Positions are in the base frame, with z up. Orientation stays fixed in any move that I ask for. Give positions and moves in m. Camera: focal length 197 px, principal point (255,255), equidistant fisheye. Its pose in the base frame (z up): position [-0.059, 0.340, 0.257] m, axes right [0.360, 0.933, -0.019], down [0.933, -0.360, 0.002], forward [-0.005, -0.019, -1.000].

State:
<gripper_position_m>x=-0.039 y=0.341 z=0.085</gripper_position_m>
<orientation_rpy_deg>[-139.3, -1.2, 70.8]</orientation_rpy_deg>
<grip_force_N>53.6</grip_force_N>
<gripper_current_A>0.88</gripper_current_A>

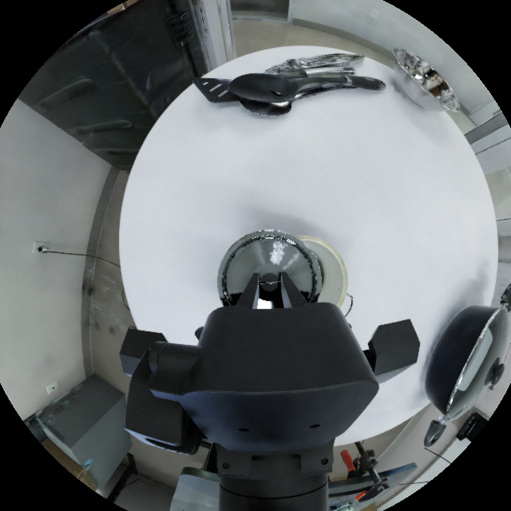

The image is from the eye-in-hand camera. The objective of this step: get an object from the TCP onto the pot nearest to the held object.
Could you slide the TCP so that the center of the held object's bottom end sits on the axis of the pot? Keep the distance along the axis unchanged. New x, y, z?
x=-0.023 y=0.371 z=0.085
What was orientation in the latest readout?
[-139.3, -1.2, 70.8]
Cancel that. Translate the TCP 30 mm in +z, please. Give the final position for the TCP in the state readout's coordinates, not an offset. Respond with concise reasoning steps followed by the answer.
Now at x=-0.039 y=0.341 z=0.085
Move by x=0.000 y=0.000 z=0.030
x: -0.039 + 0.000 = -0.039
y: 0.341 + 0.000 = 0.341
z: 0.085 + 0.030 = 0.115
Answer: x=-0.039 y=0.341 z=0.115
